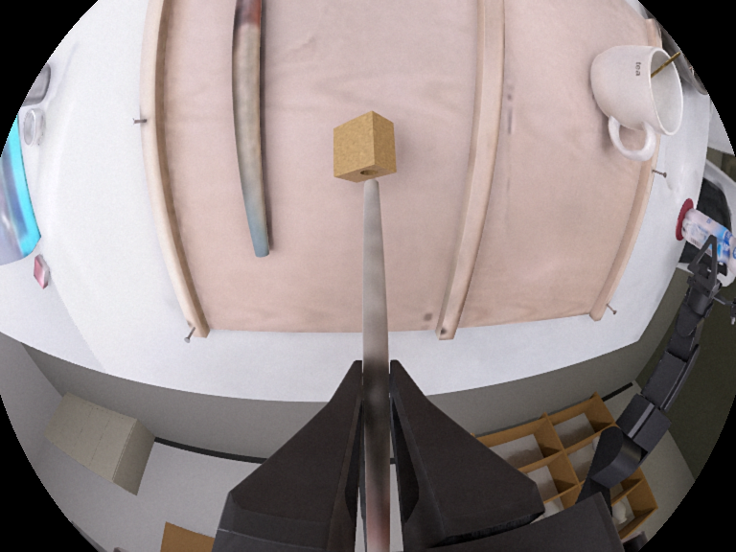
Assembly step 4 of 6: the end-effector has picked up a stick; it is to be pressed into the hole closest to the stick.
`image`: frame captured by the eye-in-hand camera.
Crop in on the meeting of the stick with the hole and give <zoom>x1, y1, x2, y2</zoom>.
<zoom>330, 130, 430, 230</zoom>
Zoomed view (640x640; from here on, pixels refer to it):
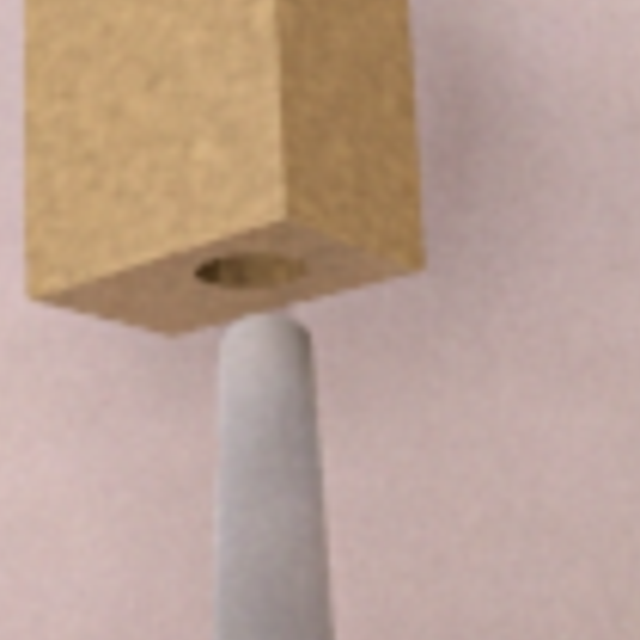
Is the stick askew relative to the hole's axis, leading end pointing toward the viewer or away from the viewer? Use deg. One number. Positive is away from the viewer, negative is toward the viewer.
26
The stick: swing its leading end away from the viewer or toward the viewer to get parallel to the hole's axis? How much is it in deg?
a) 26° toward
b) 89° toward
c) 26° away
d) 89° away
a
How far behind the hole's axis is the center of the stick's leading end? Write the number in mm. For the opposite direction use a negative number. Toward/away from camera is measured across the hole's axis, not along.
0
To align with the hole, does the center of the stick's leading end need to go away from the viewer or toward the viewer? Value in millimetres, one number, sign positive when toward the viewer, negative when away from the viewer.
0
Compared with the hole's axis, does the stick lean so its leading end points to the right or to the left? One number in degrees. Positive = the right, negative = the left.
0
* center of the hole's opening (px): (251,271)
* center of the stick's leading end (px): (266,344)
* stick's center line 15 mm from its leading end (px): (270,485)
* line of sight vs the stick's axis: 49°
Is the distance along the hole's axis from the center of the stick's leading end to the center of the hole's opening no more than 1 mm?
no
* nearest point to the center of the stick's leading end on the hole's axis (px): (254,345)
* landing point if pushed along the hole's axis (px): (263,271)
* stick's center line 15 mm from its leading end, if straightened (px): (272,517)
